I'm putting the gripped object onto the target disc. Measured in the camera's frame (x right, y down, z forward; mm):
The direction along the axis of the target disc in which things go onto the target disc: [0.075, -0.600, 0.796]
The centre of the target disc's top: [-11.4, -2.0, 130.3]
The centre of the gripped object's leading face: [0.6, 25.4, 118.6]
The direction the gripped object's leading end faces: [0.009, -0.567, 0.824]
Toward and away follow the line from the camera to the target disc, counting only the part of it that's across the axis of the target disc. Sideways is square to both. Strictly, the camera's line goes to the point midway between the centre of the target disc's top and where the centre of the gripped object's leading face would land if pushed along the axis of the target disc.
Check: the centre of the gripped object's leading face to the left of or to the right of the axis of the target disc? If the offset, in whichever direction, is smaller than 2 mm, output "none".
right
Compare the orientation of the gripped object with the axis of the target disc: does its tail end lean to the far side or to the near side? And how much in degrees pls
near side, 3°
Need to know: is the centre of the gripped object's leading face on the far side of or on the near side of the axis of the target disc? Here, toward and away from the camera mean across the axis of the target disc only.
far side
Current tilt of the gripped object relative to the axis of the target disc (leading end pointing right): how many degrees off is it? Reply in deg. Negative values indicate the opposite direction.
-3
